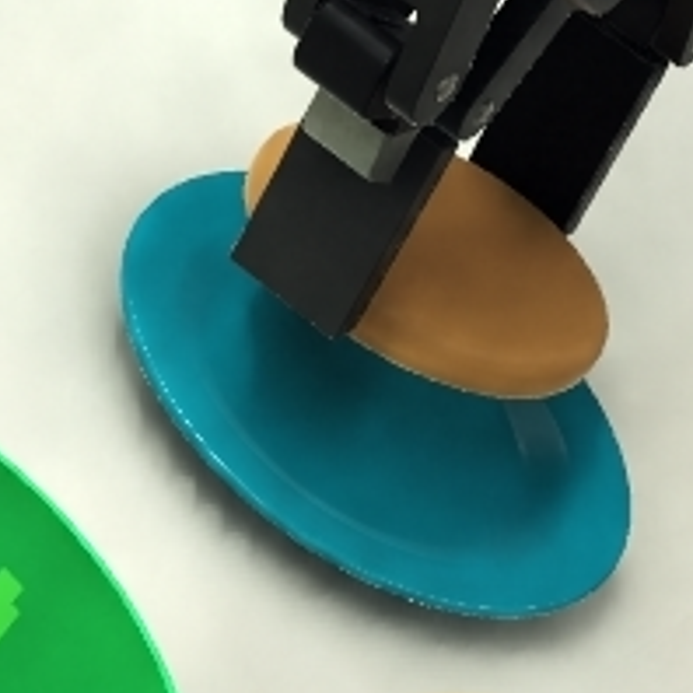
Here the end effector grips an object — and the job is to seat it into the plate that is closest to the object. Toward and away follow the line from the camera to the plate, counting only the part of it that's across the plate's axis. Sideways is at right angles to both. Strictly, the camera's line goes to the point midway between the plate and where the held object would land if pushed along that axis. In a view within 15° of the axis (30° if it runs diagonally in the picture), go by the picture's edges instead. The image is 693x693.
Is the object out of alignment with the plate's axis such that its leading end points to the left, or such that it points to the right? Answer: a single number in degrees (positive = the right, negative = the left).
5

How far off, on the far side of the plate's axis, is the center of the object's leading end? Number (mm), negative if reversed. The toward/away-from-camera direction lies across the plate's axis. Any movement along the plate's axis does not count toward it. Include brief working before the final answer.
Leading end at (414, 276), plate at (385, 376)
Gap along the axis ≈ 18.6 mm
Pushed straight in, it lands at (357, 351)
Its miss has a component of 3.0 px further from the camera
Scale that way ≈ 3.15 px/mm
Offset = 3.0 / 3.15 = 1.0 mm
Final answer: 1.0

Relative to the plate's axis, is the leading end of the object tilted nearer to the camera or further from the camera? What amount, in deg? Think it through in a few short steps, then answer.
Leading end at (414, 276)
10 mm back along its center line: (442, 230)
If it were straight, that would be at (445, 234)
The difference has a component of 2.0 px further from the camera
At about 2.96 px/mm, that's 2.0 / 2.96 = 0.7 mm
Its top leans asin(0.7 / 10) = 4° that way, so its leading end points nearer to the camera
Final answer: 4° nearer

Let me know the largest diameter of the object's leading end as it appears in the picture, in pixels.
384

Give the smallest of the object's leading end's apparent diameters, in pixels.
171

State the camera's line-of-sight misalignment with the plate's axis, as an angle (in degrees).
57
